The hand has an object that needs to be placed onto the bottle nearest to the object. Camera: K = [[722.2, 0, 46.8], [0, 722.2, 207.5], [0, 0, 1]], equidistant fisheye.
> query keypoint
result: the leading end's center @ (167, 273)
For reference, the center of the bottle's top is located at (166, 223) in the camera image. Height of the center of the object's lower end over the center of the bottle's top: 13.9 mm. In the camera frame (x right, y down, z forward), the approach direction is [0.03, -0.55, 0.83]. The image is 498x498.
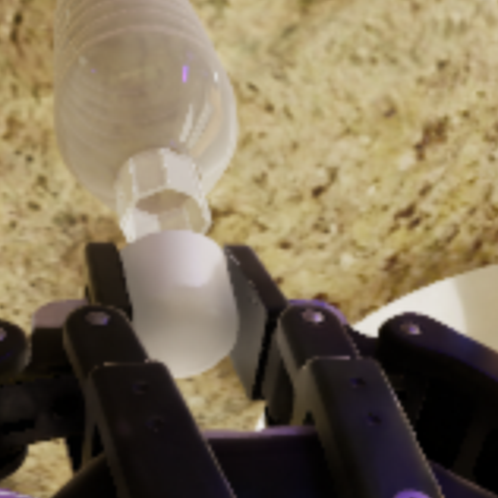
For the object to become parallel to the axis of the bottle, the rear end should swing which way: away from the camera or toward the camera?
Toward

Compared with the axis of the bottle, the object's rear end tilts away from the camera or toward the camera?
Away

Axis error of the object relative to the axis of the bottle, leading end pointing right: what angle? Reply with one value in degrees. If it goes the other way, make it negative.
0

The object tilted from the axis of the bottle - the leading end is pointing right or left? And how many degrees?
0 deg

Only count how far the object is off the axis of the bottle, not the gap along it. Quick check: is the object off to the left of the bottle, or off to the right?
It's off to the left.

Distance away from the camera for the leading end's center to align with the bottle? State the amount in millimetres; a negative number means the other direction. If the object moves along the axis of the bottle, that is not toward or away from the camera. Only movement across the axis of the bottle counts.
-4.5

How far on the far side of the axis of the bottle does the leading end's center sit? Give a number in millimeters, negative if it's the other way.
4.5
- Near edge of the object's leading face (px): (159, 229)
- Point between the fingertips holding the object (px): (165, 276)
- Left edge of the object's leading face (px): (108, 284)
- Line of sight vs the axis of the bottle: 35 deg
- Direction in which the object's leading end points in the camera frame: [-0.01, -0.64, 0.76]
